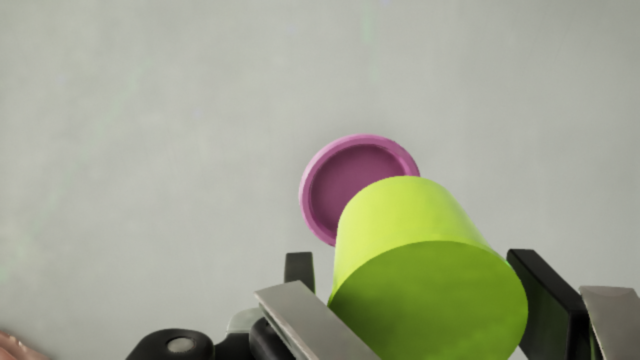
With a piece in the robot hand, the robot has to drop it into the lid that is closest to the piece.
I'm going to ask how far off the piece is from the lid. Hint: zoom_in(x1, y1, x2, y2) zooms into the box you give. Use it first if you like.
zoom_in(210, 20, 550, 360)
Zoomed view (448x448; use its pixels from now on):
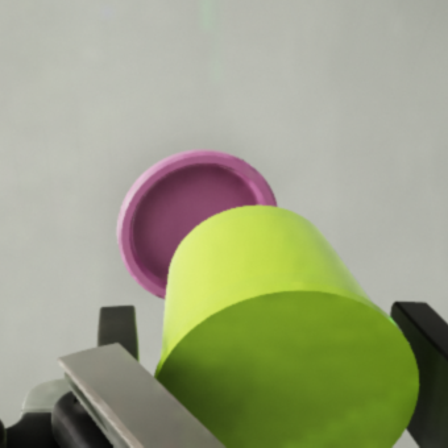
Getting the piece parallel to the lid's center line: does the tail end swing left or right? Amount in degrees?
4 deg right
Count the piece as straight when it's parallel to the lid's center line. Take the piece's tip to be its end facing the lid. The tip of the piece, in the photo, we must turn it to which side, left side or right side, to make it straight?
left
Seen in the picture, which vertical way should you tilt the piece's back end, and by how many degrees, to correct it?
Up, 10°
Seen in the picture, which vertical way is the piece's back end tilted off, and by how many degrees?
Down, 10°
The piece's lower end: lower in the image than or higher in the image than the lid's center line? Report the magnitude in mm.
6.9 mm higher
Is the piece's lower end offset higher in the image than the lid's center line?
yes
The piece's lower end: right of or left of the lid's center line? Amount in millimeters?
1.5 mm left
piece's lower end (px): (250, 274)
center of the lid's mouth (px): (199, 229)
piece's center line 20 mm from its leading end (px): (267, 320)
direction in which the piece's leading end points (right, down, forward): [-0.06, -0.40, 0.91]
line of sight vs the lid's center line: 19 deg
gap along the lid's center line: 66.1 mm
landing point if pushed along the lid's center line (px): (195, 207)
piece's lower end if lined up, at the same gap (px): (255, 302)
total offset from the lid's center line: 7.0 mm
